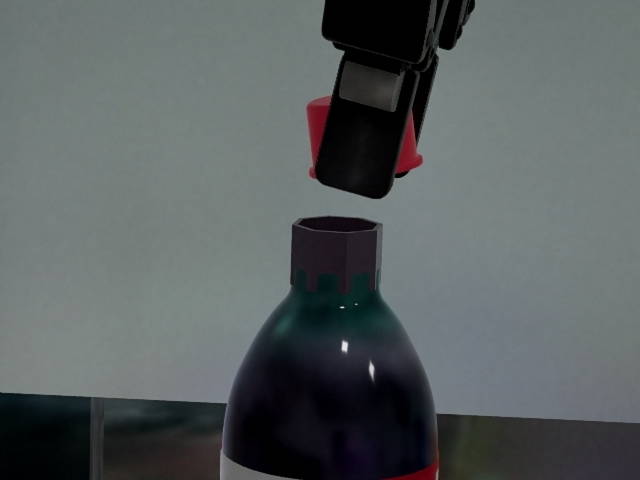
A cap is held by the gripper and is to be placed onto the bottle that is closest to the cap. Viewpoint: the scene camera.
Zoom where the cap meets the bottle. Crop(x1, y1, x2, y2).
crop(270, 60, 500, 290)
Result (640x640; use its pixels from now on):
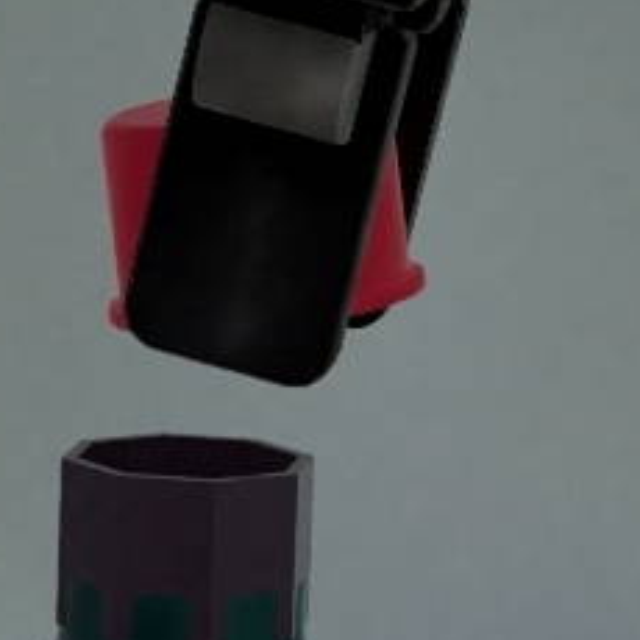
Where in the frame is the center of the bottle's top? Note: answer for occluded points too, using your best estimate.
(188, 455)
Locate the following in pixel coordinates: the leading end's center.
(267, 304)
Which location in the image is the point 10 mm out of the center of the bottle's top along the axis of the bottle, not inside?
(192, 358)
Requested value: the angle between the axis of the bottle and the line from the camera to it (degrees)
78°
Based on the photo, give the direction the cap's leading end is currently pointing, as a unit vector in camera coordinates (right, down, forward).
[0.12, 0.98, 0.19]
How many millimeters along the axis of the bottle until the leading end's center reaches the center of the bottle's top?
13.7 mm
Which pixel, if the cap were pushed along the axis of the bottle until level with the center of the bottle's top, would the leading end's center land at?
(262, 435)
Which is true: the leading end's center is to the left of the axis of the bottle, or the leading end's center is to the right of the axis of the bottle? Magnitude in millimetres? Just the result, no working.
right, 7.4 mm
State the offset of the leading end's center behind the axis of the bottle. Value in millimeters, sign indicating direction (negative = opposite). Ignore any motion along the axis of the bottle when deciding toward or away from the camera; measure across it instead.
11.7
